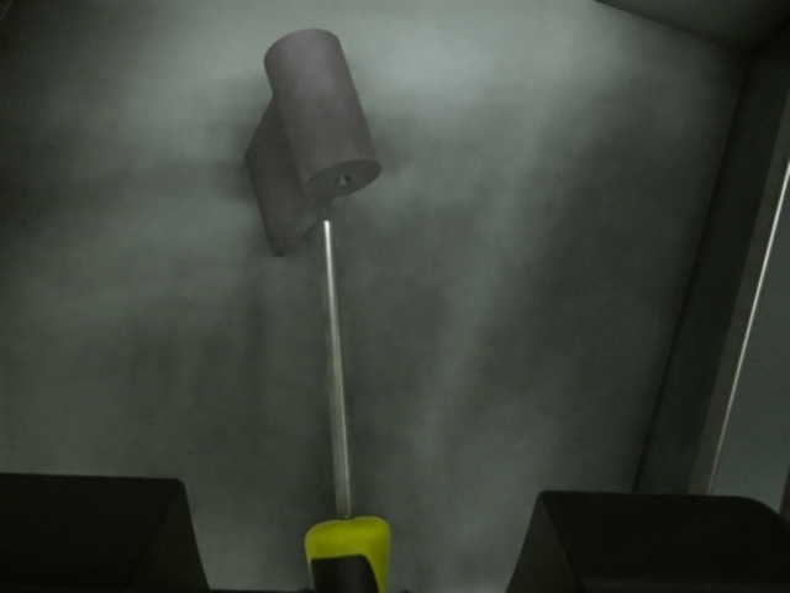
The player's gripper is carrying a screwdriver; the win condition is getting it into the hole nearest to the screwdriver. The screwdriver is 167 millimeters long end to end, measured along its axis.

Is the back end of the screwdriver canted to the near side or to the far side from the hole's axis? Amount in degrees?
Near side, 4°

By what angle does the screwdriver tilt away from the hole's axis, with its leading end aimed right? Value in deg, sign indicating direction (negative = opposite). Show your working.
Leading end at (325, 221)
50 mm back along its center line: (339, 402)
If it were straight, that would be at (379, 395)
The difference has a component of 39.4 px left
At about 3.88 px/mm, that's 39.4 / 3.88 = 10.2 mm
Its back end leans asin(10.2 / 50) = 12° that way, so its leading end points right
Answer: +12

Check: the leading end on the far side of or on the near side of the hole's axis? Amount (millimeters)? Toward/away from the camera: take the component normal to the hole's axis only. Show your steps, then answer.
Leading end at (325, 221), hole at (342, 180)
Gap along the axis ≈ 7.1 mm
Pushed straight in, it lands at (318, 198)
Its miss has a component of 10.6 px to the far side
Scale that way ≈ 1.43 px/mm
Offset = 10.6 / 1.43 = 7.4 mm
Answer: Far side, 7.4 mm
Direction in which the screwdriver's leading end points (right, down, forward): [-0.10, -0.96, 0.28]
